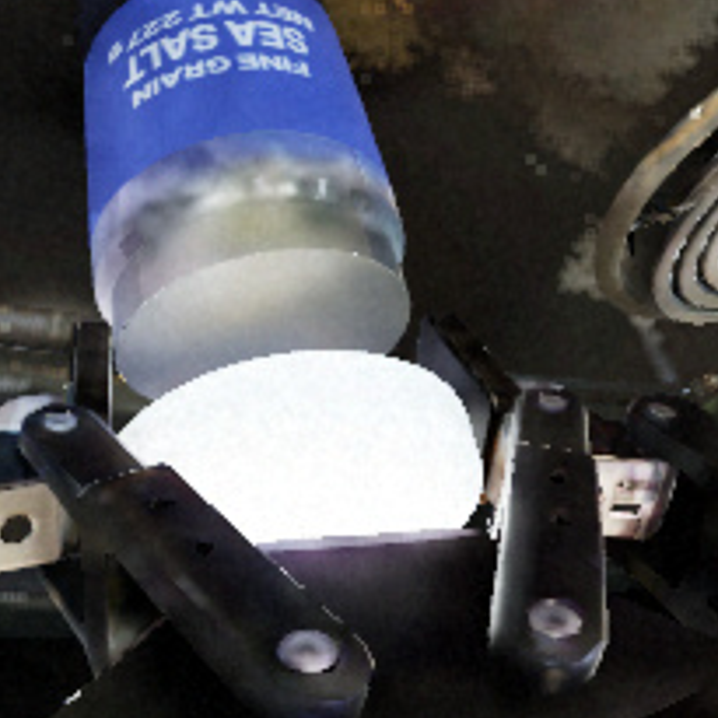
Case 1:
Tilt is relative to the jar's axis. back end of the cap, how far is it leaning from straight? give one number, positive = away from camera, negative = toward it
-11°

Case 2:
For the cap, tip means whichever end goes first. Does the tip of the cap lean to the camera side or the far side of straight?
It leans to the far side, by 11°.

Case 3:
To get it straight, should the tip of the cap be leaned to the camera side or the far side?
Lean it 11° to the camera side.
